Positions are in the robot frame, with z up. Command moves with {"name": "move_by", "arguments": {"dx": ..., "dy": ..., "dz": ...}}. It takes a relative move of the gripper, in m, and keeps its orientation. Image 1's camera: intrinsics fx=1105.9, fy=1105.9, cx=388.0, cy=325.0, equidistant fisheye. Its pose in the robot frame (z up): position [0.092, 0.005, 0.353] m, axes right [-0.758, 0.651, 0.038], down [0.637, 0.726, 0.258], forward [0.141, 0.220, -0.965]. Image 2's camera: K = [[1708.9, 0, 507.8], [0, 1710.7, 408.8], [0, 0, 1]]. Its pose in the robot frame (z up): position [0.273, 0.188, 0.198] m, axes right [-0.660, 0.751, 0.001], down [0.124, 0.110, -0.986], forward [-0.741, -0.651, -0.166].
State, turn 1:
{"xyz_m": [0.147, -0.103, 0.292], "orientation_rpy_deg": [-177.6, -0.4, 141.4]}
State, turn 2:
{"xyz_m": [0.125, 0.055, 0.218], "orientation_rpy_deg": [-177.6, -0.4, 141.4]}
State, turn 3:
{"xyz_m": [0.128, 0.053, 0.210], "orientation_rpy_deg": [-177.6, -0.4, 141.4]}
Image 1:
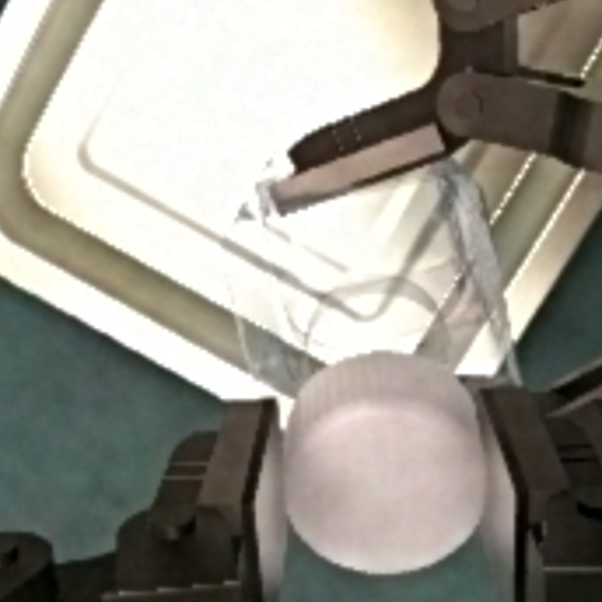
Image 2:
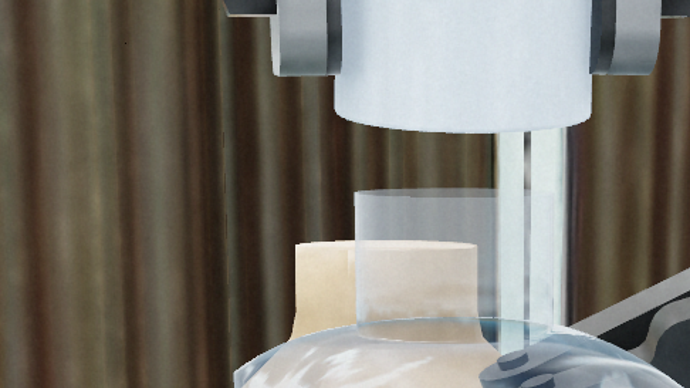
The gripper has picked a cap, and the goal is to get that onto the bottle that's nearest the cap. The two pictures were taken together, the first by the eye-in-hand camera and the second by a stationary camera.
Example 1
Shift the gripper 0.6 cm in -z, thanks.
{"name": "move_by", "arguments": {"dx": 0.000, "dy": 0.000, "dz": -0.006}}

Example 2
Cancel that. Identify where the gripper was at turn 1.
[0.147, -0.103, 0.292]

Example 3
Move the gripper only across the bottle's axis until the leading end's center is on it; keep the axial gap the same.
{"name": "move_by", "arguments": {"dx": -0.005, "dy": -0.006, "dz": 0.000}}
